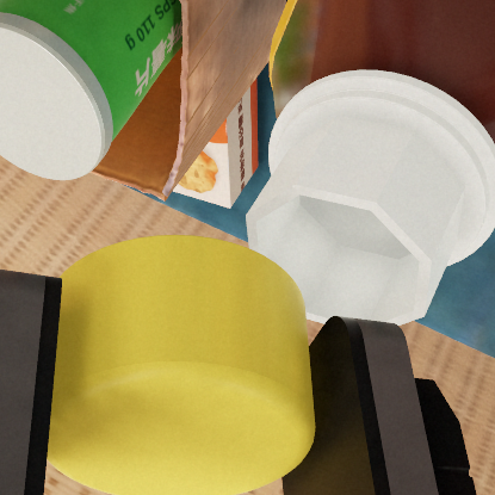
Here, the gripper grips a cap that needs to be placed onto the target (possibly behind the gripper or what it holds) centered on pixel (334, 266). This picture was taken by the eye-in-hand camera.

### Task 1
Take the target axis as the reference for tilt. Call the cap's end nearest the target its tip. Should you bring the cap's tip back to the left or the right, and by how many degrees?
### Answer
The right, 26.6°
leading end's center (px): (175, 319)
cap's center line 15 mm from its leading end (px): (175, 430)
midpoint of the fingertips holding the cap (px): (182, 390)
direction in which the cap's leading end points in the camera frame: [-0.01, -0.84, 0.55]
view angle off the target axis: 49.4°
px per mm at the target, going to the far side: 5.3
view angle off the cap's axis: 54.4°
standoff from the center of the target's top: 16.7 mm
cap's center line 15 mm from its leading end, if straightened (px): (113, 416)
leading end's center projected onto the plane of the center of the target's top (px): (234, 228)
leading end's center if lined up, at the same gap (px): (282, 364)
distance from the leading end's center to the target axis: 13.9 mm
